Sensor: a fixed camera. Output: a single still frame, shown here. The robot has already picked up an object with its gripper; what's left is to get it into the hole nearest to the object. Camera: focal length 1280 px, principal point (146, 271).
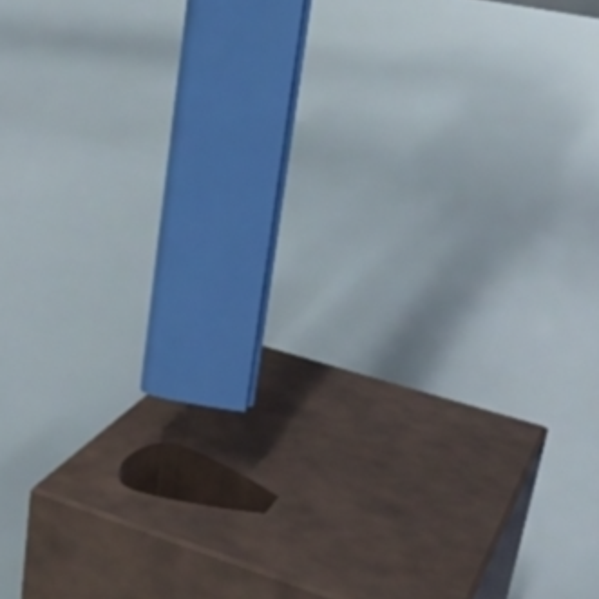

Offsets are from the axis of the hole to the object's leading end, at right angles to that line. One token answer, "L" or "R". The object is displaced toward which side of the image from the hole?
L

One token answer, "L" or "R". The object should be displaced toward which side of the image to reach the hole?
R

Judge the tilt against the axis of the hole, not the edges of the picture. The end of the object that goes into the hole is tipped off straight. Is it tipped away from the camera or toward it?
toward

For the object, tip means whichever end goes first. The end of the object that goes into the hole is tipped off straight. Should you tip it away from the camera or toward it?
away

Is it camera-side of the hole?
No.

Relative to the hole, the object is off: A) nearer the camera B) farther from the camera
B
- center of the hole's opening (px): (198, 480)
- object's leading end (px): (195, 395)
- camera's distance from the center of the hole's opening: 14.6 cm
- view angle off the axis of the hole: 61°
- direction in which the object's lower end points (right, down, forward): [-0.12, 0.97, 0.23]
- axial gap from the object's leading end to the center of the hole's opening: 10 mm
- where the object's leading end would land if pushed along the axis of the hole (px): (185, 471)
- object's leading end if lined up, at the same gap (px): (208, 403)
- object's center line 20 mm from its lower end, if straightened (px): (218, 225)
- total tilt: 7°
